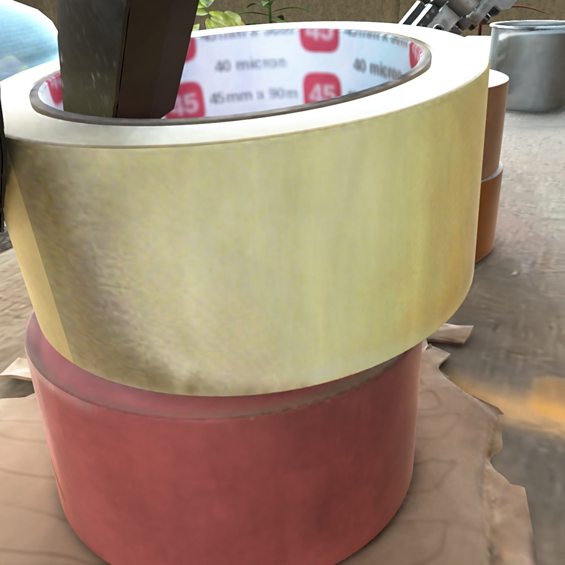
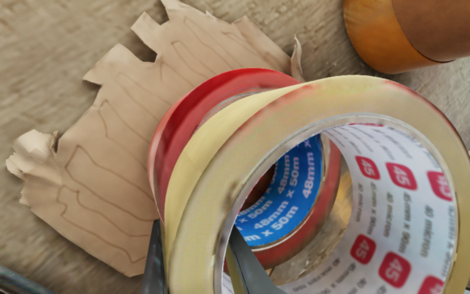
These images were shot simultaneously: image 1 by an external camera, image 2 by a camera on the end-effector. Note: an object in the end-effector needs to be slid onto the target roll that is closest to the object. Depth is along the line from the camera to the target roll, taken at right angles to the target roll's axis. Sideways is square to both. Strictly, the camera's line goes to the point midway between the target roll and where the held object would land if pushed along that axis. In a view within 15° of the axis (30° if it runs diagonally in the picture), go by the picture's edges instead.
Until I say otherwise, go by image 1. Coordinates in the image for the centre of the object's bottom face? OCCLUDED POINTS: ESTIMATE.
(254, 259)
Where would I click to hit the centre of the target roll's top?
(227, 298)
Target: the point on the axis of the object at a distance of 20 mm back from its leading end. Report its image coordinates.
(245, 181)
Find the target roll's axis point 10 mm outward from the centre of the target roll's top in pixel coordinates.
(225, 263)
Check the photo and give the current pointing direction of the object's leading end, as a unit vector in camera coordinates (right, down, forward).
[0.08, 0.86, 0.50]
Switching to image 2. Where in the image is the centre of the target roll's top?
(261, 172)
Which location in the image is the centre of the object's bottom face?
(281, 206)
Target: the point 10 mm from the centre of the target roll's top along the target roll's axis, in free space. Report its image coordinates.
(270, 176)
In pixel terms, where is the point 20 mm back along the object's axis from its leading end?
(305, 223)
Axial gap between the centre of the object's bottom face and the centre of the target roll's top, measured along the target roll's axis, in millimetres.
15.2 mm
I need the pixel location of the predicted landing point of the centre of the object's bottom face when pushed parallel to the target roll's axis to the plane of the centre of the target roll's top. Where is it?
(265, 197)
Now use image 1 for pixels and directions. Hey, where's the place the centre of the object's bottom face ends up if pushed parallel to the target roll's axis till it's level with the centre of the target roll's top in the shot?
(257, 315)
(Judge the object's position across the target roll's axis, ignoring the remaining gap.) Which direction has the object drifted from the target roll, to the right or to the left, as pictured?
It has drifted to the right.
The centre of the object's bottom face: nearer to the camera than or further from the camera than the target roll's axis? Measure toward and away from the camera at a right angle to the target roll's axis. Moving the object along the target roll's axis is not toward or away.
Nearer
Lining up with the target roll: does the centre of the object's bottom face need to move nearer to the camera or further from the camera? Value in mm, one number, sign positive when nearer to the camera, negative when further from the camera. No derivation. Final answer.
-10.7
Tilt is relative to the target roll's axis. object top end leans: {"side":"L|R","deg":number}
{"side":"L","deg":4}
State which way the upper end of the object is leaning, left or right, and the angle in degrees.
Left, 4 degrees
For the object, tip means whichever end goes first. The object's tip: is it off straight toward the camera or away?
Away, by 5°.
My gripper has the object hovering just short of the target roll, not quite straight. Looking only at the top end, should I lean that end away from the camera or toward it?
Away from the camera.
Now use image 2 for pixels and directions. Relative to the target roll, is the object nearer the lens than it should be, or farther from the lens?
Farther
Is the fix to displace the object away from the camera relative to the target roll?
No
